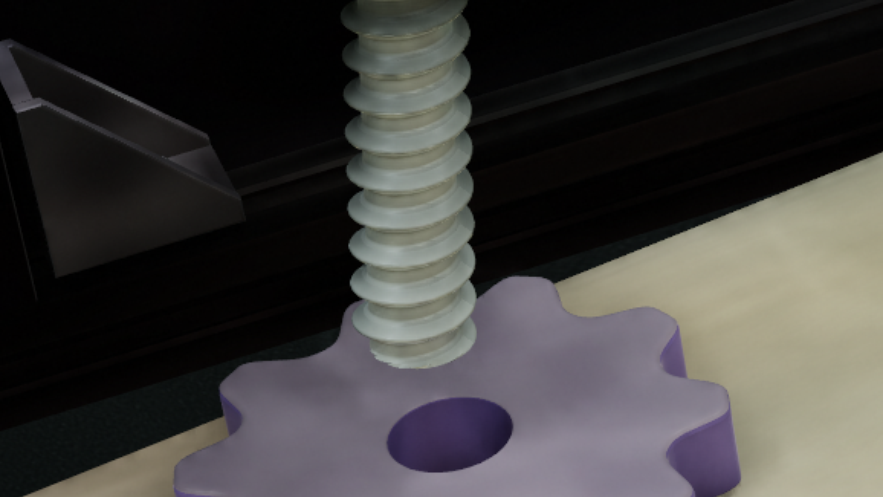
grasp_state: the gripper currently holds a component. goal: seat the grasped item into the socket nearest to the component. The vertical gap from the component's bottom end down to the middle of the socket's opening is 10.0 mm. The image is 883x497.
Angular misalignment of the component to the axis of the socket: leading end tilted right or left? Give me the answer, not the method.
left
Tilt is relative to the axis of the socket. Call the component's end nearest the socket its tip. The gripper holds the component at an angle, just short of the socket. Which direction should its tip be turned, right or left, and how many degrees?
Right, 8 degrees
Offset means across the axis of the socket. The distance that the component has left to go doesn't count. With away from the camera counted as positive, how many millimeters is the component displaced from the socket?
1.3 mm
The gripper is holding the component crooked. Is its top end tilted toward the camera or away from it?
away
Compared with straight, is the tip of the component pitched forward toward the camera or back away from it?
The tip is pitched forward toward the camera.
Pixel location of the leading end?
(420, 342)
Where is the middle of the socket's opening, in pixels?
(449, 433)
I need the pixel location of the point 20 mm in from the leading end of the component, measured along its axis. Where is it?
(414, 156)
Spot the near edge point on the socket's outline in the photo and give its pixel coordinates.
(456, 469)
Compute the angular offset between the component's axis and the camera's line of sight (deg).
59
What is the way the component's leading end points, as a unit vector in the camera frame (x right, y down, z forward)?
[0.01, 0.87, 0.49]
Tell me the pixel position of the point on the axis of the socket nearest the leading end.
(432, 347)
